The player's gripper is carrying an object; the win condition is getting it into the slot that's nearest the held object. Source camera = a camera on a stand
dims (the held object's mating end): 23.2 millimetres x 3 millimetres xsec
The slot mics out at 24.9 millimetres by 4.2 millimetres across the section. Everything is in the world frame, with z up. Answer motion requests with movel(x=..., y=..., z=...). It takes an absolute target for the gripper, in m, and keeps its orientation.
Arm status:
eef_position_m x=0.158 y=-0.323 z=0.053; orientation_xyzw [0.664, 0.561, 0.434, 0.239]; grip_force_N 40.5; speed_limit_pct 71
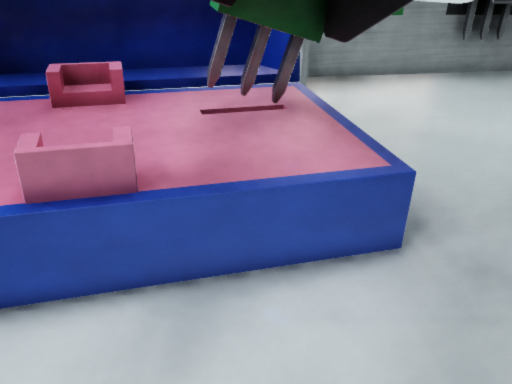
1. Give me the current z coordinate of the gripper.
0.053
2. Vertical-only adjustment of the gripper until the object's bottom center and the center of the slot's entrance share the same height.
movel(x=0.158, y=-0.323, z=0.050)
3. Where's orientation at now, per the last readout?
[0.664, 0.561, 0.434, 0.239]
